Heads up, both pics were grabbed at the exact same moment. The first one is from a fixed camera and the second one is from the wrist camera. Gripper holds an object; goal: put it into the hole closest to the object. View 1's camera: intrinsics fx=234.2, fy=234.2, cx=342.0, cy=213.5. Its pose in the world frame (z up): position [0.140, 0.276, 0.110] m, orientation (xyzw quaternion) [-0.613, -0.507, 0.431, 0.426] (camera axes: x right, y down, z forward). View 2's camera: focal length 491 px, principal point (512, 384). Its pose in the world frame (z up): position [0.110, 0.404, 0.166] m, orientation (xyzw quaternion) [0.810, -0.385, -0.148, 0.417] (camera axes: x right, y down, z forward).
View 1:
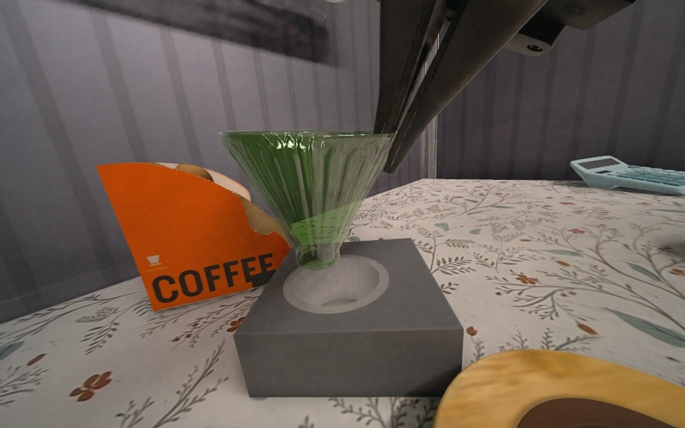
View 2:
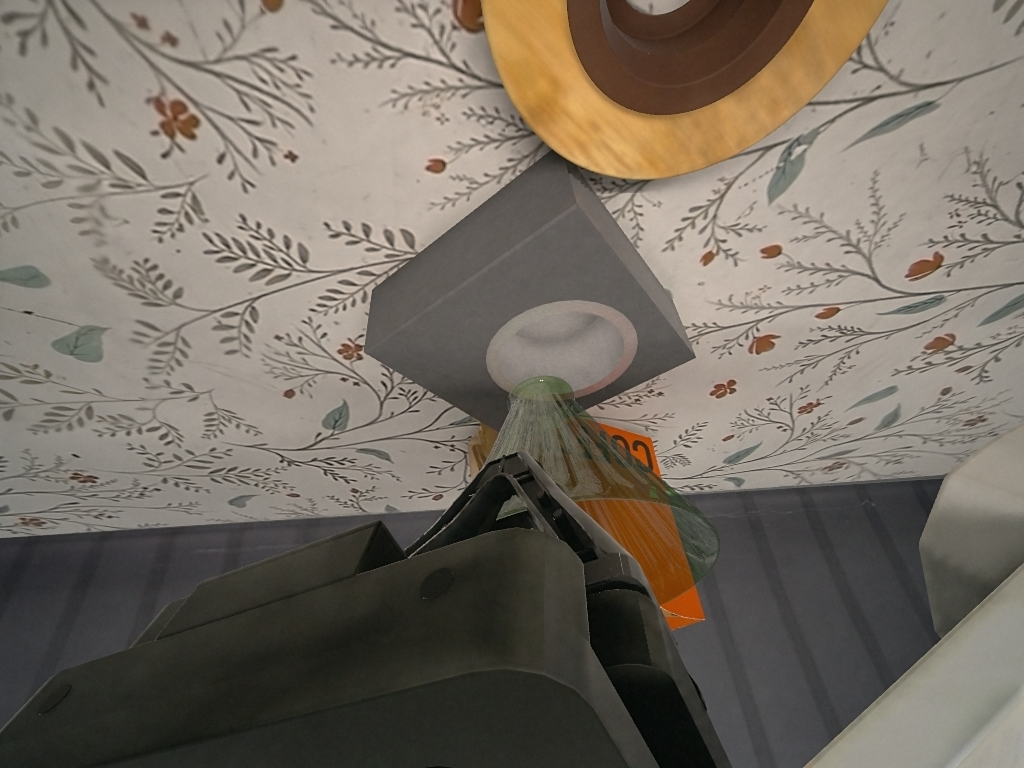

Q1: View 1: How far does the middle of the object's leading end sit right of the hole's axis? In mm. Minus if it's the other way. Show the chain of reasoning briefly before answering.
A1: Leading end at (318, 258), hole at (335, 278)
Gap along the axis ≈ 3.3 mm
Pushed straight in, it lands at (318, 262)
Its miss has a component of 15.1 px left
Scale that way ≈ 1.57 px/mm
Offset = 15.1 / 1.57 = 9.6 mm
So: -9.6
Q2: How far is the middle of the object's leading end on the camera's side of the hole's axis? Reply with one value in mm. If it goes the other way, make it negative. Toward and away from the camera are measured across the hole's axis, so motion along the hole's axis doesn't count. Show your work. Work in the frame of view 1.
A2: View 1: leading end at (318, 258), hole at (335, 278)
View 2: leading end at (540, 398), hole at (561, 356)
Let g be the gap along the axis, d the offset away from view 1's camera, and s the offset to the right in view 1
s ≈ -9.6 mm
In view 1 it looks 14.5 mm out along the axis: 0.86 g + 0.51 d + 0.02 s = 14.5
In view 2 it looks -12.6 mm across the axis (right is positive): -0.79 d - 0.61 s = -12.6
Solving: g = 3.2 mm, d = 23.4 mm
So: -23.4
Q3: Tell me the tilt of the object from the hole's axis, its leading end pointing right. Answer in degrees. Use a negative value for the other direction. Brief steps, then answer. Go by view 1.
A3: Leading end at (318, 258)
50 mm back along its center line: (315, 186)
If it were straight, that would be at (308, 185)
The difference has a component of 6.9 px right
At about 1.63 px/mm, that's 6.9 / 1.63 = 4.2 mm
Its rear end leans asin(4.2 / 50) = 5° that way, so its leading end points left
So: -5
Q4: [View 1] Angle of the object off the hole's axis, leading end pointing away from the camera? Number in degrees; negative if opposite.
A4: 6
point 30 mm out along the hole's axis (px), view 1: (330, 230)
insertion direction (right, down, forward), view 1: [0.10, 0.96, 0.27]
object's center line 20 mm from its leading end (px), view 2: (546, 433)
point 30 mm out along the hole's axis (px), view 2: (573, 417)
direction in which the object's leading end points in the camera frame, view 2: [-0.08, -0.70, 0.71]
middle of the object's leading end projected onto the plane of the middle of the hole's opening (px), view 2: (539, 392)
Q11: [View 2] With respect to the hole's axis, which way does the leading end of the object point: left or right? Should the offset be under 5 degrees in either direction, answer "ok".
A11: ok
